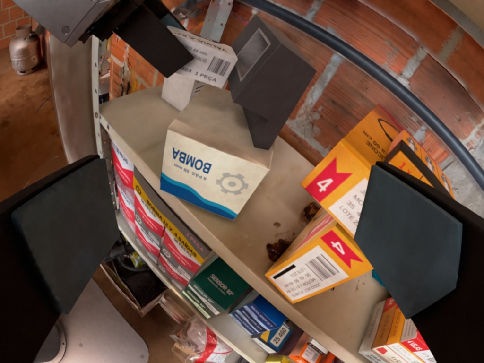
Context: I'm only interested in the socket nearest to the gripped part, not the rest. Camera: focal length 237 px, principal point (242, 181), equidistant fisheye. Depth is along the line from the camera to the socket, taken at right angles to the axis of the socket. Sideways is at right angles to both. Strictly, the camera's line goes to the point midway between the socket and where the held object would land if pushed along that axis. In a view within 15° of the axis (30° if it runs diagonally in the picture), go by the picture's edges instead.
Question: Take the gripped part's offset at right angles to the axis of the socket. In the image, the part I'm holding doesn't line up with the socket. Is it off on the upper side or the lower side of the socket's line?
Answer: lower
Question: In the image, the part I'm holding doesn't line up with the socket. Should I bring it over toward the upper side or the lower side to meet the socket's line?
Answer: upper
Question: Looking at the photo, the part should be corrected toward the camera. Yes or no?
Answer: Yes
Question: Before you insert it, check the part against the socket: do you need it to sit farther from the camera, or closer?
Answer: Closer
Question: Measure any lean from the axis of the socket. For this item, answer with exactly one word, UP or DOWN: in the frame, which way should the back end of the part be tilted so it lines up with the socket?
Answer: UP
